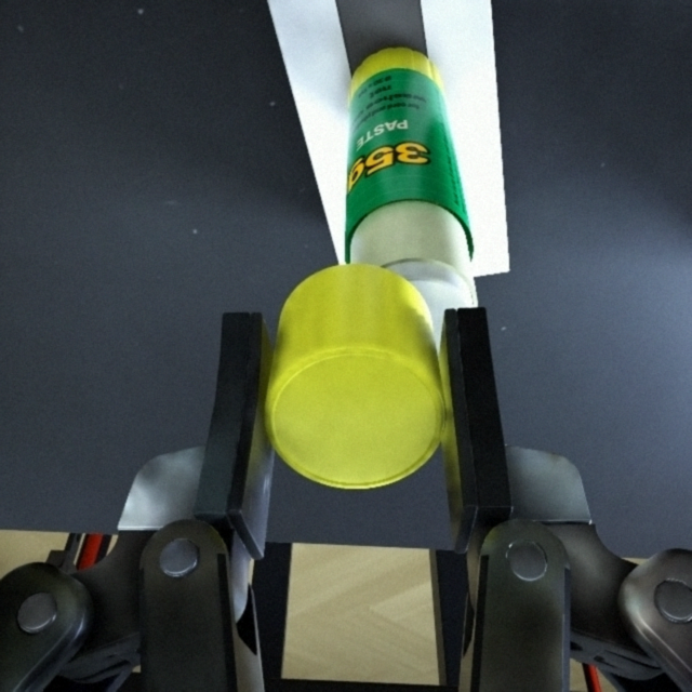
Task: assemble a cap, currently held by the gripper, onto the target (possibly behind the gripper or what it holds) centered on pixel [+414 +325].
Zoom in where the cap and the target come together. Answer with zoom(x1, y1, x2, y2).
zoom(140, 100, 540, 500)
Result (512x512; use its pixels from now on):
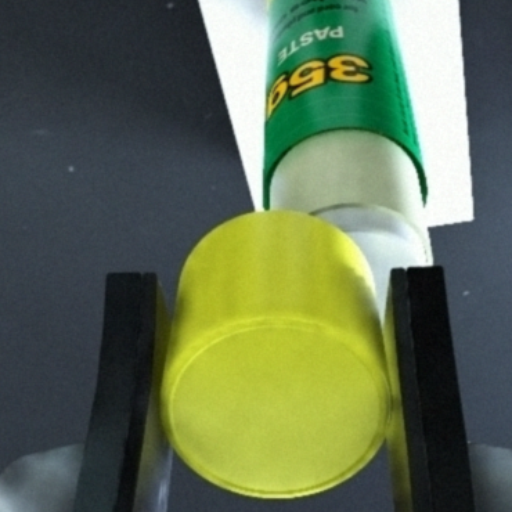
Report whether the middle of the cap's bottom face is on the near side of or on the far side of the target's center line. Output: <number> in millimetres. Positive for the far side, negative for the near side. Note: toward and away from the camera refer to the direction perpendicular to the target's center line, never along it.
-4
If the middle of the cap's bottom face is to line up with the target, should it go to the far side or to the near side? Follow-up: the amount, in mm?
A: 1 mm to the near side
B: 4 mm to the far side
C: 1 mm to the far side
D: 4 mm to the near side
B
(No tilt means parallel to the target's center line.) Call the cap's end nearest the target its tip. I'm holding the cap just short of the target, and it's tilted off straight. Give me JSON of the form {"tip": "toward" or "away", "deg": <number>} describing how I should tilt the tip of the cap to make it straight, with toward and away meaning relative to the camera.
{"tip": "toward", "deg": 11.8}
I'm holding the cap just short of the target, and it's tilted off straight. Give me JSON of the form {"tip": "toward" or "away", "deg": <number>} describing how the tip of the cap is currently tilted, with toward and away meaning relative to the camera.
{"tip": "away", "deg": 11.8}
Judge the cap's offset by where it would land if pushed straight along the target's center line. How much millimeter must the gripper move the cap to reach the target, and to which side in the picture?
12 mm to the right
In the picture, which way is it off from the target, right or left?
left
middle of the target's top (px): (351, 288)
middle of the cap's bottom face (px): (276, 298)
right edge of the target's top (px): (429, 285)
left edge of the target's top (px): (274, 291)
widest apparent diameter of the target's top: 155 px
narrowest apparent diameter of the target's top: 114 px
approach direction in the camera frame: [0.02, -0.69, 0.72]
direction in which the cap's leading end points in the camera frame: [0.01, -0.53, 0.85]
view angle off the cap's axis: 30.8°
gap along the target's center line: 6 mm
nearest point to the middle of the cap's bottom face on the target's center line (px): (353, 313)
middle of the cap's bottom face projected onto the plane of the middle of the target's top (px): (276, 273)
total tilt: 11.9°
